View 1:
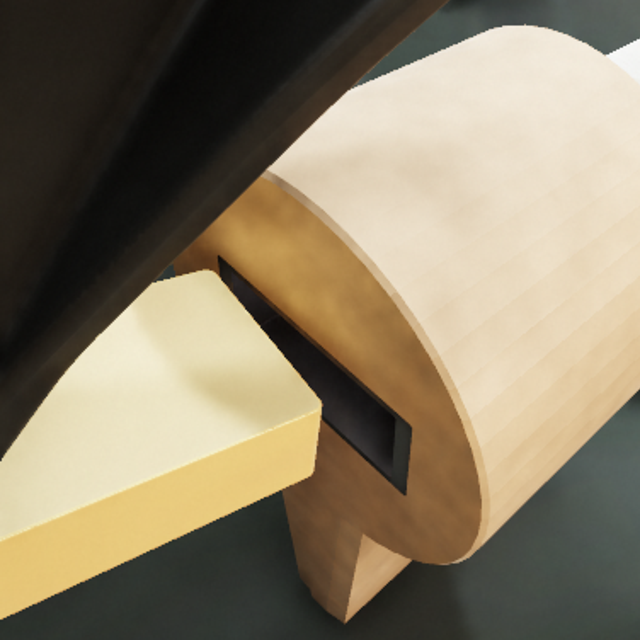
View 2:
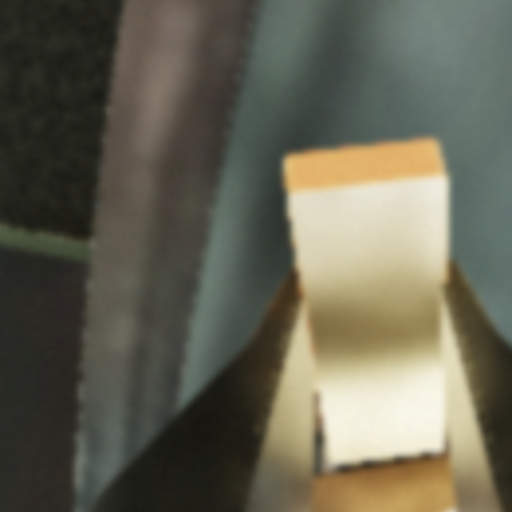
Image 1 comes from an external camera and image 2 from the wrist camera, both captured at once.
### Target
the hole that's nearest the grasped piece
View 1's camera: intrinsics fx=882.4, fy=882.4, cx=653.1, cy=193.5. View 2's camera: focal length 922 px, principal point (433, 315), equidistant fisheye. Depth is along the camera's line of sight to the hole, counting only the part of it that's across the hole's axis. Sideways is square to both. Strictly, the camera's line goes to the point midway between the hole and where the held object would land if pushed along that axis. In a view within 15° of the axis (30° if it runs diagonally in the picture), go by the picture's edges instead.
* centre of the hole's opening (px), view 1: (310, 374)
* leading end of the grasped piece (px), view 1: (262, 366)
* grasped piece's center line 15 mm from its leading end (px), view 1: (106, 421)
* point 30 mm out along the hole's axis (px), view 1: (22, 570)
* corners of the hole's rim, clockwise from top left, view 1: (230, 271), (396, 418), (391, 479), (238, 337)
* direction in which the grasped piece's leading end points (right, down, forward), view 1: [0.66, -0.20, 0.73]
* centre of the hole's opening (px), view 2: (380, 442)
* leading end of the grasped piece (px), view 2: (385, 440)
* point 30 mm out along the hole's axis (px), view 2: (346, 341)
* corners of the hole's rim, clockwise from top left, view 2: (323, 433), (438, 413), (442, 452), (321, 472)
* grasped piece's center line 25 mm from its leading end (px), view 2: (379, 367)
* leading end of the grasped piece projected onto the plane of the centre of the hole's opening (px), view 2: (389, 453)
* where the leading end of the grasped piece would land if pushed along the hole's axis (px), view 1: (298, 343)
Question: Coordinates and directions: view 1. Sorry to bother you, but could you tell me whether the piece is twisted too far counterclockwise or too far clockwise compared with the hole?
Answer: Counterclockwise
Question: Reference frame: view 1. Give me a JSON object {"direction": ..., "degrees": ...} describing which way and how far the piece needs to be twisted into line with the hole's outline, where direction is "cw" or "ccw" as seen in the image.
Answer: {"direction": "cw", "degrees": 5}
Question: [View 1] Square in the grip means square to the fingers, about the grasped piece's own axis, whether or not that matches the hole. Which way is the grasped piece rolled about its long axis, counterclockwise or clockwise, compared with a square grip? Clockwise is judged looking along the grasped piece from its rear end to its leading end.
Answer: counterclockwise
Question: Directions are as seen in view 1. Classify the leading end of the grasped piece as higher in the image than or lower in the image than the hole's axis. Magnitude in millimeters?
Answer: 3.7 mm higher
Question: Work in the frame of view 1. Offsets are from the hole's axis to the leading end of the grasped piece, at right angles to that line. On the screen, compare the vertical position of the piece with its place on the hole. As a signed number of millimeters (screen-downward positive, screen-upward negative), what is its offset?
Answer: -3.7 mm
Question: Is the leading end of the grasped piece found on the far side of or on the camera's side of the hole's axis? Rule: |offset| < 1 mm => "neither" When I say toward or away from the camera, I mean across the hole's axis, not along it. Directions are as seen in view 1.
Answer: camera's side
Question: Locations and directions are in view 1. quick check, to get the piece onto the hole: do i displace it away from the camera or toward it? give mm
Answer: away from the camera, 2.2 mm
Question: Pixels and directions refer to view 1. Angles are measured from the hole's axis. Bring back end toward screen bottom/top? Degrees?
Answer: Toward screen bottom, 14°
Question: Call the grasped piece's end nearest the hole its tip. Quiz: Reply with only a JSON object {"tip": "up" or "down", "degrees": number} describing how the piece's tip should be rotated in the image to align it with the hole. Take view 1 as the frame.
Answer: {"tip": "up", "degrees": 14}
